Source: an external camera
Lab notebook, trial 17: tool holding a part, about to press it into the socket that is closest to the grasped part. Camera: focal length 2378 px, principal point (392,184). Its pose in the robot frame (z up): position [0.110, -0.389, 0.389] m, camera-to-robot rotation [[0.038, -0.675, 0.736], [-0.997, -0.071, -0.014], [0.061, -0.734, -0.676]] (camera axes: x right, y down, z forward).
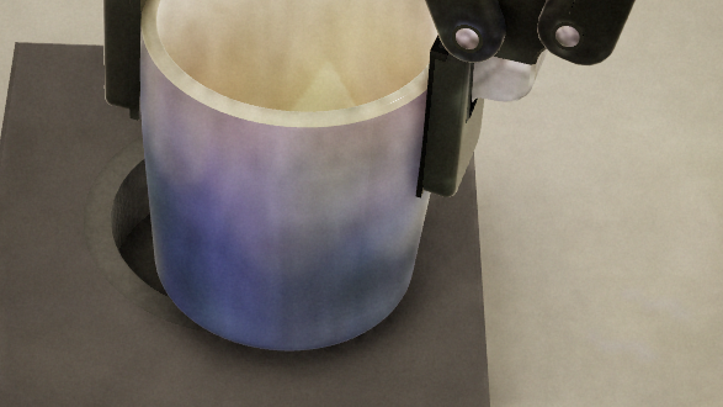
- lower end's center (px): (284,263)
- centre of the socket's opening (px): (247,217)
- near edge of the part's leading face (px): (281,355)
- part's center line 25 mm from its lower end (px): (289,175)
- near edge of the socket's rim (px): (243,315)
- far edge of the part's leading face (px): (286,178)
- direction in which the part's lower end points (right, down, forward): [-0.07, 0.73, 0.68]
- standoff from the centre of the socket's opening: 2.3 mm
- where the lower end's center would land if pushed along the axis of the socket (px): (283,271)
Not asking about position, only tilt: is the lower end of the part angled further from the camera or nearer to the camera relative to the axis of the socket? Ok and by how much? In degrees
0 degrees
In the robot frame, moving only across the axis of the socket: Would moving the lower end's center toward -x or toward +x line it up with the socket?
+x
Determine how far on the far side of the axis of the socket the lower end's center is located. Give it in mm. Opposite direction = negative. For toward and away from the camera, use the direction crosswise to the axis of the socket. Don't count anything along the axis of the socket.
-15.9
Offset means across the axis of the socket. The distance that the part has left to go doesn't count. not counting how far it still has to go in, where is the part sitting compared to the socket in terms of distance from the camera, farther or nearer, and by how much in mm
nearer, 15.9 mm
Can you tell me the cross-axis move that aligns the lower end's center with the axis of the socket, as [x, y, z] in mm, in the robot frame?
[15.5, 8.9, 0.0]
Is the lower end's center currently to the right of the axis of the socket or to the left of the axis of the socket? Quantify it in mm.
8.1 mm right
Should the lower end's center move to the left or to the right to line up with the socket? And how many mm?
8.1 mm left
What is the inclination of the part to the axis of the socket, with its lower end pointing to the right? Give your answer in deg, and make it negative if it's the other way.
-1
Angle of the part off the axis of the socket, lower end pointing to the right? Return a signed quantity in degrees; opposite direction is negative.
-1
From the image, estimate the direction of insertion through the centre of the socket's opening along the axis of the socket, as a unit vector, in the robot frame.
[0.00, 0.00, -1.00]
